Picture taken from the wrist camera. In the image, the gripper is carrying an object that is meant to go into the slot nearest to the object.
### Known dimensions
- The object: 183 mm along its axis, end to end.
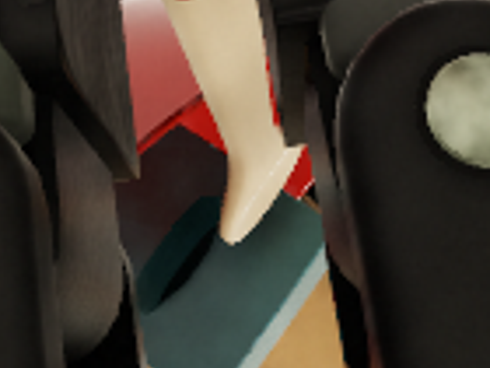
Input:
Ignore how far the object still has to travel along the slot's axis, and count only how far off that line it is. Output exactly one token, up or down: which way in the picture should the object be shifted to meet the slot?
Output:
down

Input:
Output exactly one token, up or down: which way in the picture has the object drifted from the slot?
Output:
up
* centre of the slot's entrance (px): (179, 254)
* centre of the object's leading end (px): (266, 199)
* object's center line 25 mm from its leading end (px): (259, 173)
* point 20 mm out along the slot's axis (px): (164, 238)
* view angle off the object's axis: 13 deg
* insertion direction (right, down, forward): [0.12, 0.39, 0.91]
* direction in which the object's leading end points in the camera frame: [0.11, 0.37, 0.92]

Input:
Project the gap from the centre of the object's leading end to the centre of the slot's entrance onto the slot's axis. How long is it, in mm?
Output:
Hard to tell when looking along the axis: roughly 0 to 14 mm. A side view would help.
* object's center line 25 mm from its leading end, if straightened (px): (259, 170)
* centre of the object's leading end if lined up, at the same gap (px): (174, 249)
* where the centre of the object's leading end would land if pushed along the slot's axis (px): (268, 205)
